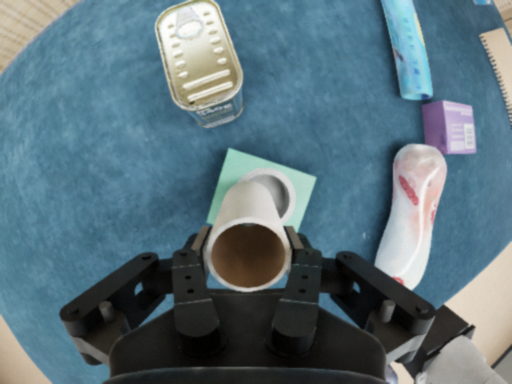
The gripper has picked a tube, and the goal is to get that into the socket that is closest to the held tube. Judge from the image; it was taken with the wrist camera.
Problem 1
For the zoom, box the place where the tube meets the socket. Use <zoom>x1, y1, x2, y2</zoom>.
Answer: <zoom>150, 150, 310, 310</zoom>
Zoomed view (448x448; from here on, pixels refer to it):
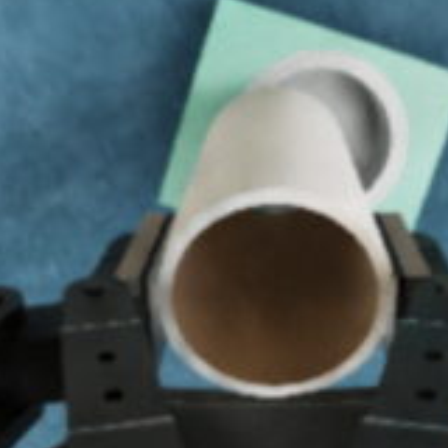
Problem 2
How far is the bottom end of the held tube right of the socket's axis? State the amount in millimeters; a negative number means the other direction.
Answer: -16
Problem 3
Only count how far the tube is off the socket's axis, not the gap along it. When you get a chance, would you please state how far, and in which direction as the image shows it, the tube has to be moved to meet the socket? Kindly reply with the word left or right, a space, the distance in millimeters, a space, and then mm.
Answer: right 16 mm
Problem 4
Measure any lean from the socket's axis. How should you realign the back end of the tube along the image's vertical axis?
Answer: Tilt it up
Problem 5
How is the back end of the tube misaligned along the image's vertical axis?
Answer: Tilted down
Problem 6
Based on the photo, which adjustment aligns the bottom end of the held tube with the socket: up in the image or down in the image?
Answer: up
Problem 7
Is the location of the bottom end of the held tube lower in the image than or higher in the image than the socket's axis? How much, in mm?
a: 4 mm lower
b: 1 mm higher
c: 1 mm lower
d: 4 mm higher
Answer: a
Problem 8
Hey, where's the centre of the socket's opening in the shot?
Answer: [320, 140]
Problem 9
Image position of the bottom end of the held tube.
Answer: [274, 156]
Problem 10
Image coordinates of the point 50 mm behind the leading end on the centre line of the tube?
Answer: [274, 212]
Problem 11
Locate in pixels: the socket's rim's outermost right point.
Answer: [392, 139]
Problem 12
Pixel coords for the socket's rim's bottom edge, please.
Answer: [319, 210]
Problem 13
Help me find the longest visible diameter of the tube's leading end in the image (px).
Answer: 140 px
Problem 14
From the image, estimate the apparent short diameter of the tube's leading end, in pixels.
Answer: 135 px
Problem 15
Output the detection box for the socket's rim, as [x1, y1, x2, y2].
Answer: [248, 68, 390, 210]
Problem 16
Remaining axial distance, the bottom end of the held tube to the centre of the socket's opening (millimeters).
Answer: Unclear from nearly end-on: about 0 to 17 mm. A look from the side would settle it.
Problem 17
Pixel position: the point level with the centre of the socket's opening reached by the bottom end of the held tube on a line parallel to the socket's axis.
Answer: [274, 152]
